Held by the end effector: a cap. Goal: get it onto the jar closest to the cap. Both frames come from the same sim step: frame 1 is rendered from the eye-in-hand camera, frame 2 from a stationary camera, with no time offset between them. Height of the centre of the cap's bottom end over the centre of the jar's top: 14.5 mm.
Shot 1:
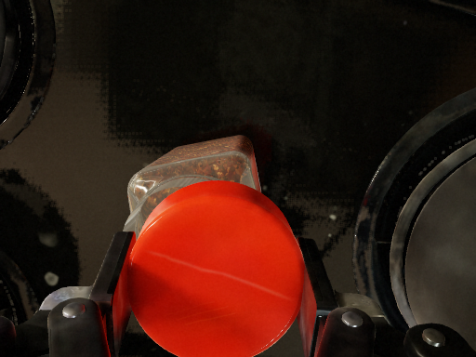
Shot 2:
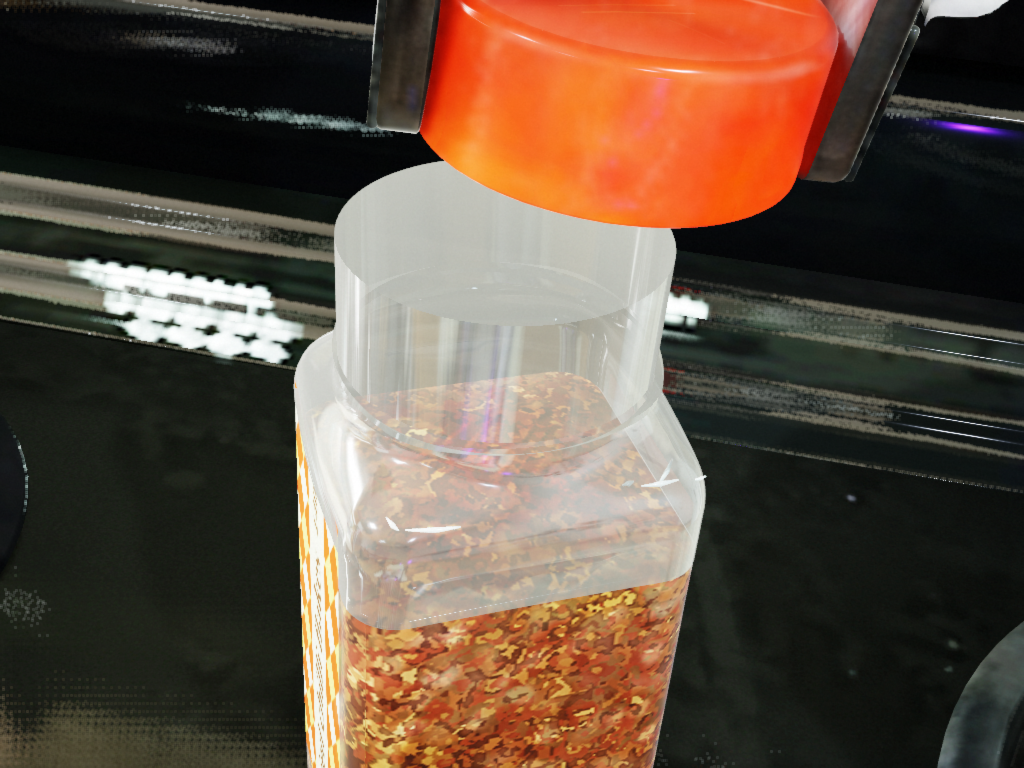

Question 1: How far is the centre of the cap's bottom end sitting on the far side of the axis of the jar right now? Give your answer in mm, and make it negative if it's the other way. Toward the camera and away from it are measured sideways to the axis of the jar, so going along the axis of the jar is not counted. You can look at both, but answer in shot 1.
-7
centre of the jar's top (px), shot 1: (184, 250)
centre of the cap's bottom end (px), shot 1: (216, 257)
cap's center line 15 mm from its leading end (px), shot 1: (216, 274)
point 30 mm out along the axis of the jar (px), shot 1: (169, 282)
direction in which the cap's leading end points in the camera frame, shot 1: [-0.03, -0.20, 0.98]
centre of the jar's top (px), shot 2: (506, 231)
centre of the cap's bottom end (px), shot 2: (605, 133)
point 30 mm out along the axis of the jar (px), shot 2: (521, 33)
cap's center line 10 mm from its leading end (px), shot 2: (618, 68)
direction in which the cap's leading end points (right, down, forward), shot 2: [-0.15, 0.80, 0.58]
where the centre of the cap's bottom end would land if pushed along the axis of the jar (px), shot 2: (594, 223)
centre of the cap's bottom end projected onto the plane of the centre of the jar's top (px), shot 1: (220, 243)
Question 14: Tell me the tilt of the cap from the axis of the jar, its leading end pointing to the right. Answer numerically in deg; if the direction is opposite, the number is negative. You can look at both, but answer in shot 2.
-4.6
